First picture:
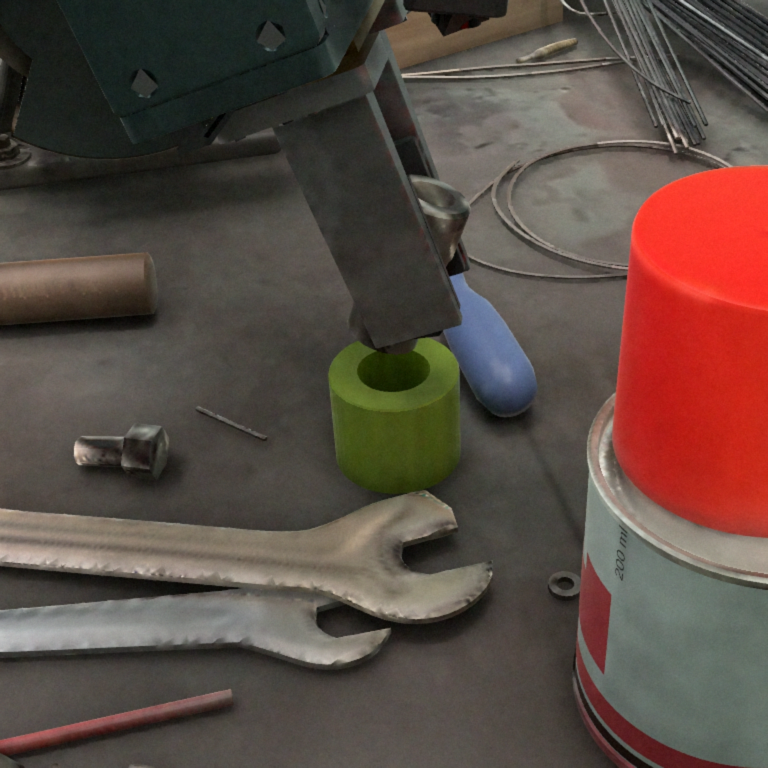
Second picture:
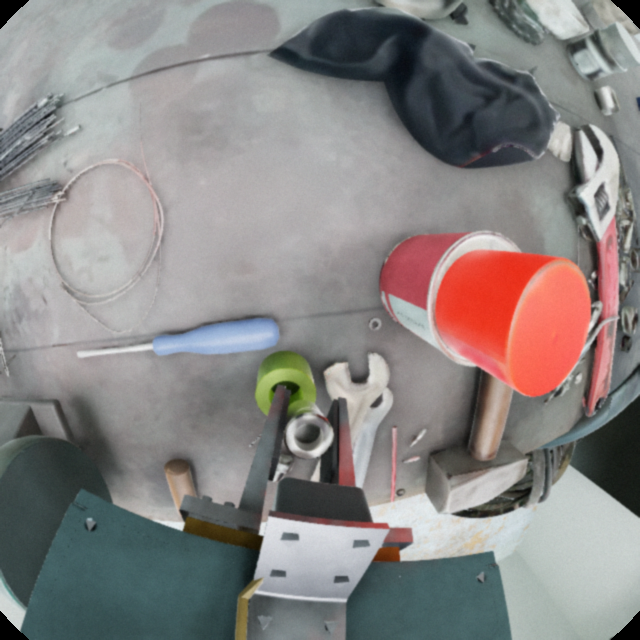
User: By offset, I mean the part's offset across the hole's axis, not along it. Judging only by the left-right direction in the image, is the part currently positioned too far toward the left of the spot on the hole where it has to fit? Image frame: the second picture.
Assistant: No
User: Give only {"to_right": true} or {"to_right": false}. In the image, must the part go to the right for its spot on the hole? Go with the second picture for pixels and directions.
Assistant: {"to_right": false}
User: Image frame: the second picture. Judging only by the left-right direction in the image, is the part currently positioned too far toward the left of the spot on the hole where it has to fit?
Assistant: No
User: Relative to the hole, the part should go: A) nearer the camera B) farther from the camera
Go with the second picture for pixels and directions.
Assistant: A
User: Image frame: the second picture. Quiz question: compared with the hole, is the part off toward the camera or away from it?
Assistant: Away from it
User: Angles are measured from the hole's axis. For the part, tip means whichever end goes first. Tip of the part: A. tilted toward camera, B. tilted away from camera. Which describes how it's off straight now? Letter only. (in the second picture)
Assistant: B
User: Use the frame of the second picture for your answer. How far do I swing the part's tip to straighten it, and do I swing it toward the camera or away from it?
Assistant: 21°, toward the camera
